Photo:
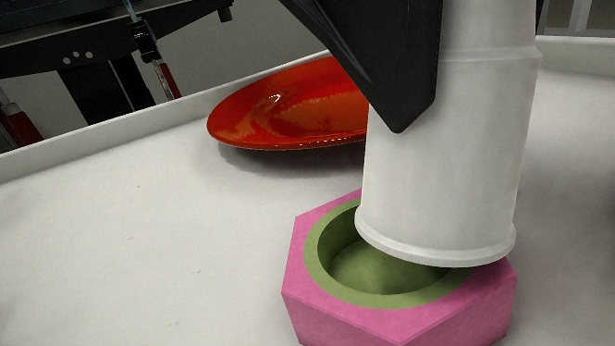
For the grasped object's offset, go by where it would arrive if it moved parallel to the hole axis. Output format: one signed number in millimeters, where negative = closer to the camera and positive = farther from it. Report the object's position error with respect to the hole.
-3.2

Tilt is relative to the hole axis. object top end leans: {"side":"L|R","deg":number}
{"side":"R","deg":7.5}

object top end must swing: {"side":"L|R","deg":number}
{"side":"L","deg":7.5}

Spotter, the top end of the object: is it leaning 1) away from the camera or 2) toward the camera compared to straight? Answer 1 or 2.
1

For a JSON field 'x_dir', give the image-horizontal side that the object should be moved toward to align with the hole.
left

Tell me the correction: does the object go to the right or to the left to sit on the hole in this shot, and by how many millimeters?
To the left, 14.1 millimeters
